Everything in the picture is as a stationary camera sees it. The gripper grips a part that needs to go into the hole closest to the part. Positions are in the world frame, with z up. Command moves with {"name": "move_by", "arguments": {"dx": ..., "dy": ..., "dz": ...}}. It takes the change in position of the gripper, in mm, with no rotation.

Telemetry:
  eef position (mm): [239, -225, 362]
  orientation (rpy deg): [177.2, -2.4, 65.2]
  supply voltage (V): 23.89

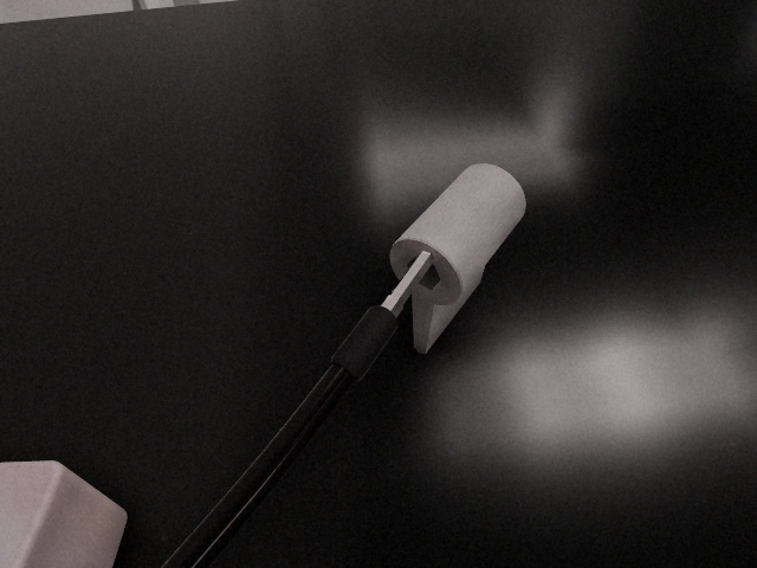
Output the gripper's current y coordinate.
-225
